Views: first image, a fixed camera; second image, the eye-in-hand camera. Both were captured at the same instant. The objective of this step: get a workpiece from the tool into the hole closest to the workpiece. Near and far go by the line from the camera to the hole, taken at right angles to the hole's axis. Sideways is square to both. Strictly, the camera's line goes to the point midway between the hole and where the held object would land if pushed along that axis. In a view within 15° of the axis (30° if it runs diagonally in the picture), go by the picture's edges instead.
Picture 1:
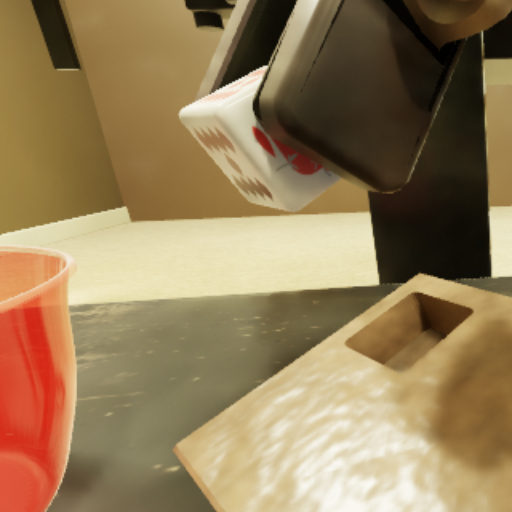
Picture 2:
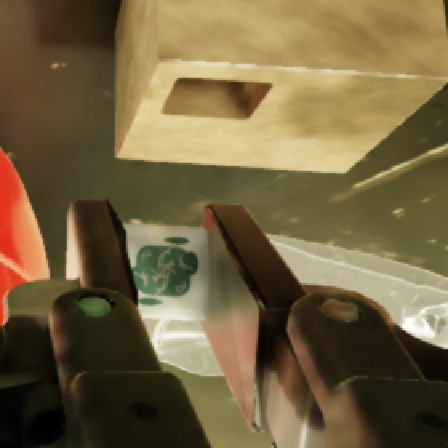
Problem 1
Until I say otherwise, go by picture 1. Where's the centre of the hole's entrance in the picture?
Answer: (408, 326)
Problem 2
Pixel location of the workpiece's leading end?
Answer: (311, 181)
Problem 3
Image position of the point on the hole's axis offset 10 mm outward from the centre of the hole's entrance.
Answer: (388, 279)
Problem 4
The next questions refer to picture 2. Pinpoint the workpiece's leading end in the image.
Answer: (154, 228)
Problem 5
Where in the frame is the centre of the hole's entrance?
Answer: (214, 99)
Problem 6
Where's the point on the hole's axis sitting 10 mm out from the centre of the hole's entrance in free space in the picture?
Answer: (215, 148)
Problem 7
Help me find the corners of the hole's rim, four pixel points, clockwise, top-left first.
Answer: (177, 76), (275, 83), (247, 120), (159, 114)
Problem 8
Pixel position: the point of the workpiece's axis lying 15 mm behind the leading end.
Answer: (153, 313)
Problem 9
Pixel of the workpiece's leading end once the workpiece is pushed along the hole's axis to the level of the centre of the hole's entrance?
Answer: (154, 94)
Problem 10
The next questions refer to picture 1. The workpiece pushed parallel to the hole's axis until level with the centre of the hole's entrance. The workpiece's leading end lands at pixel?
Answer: (373, 311)
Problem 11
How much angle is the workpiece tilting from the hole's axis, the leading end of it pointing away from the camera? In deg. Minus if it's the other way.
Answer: 6
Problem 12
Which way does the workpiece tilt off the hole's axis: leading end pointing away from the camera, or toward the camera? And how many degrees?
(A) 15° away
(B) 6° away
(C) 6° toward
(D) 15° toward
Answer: B
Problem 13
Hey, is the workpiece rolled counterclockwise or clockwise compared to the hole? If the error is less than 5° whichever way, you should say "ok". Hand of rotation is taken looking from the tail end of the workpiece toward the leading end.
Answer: ok
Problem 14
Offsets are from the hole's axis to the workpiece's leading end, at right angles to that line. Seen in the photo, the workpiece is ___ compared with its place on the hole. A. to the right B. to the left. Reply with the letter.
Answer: B
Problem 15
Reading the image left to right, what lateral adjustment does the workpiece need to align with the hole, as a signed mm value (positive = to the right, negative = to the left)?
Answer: +4.6 mm
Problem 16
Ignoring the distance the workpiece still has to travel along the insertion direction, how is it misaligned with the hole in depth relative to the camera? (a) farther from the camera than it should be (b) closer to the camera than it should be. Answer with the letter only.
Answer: a
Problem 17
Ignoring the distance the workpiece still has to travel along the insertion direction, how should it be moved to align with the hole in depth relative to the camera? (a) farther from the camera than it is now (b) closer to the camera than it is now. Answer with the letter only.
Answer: b
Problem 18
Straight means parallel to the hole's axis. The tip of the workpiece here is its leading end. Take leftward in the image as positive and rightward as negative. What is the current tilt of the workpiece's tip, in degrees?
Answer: -9°
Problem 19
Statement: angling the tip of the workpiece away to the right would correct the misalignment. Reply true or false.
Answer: false
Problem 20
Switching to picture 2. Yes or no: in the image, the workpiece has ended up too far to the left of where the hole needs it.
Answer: Yes
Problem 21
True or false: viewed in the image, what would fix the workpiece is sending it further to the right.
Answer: True
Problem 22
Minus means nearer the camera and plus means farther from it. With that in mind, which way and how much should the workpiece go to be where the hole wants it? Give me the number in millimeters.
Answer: +2.9 mm
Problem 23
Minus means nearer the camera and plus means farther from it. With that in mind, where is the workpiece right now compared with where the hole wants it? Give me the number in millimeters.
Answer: -2.9 mm
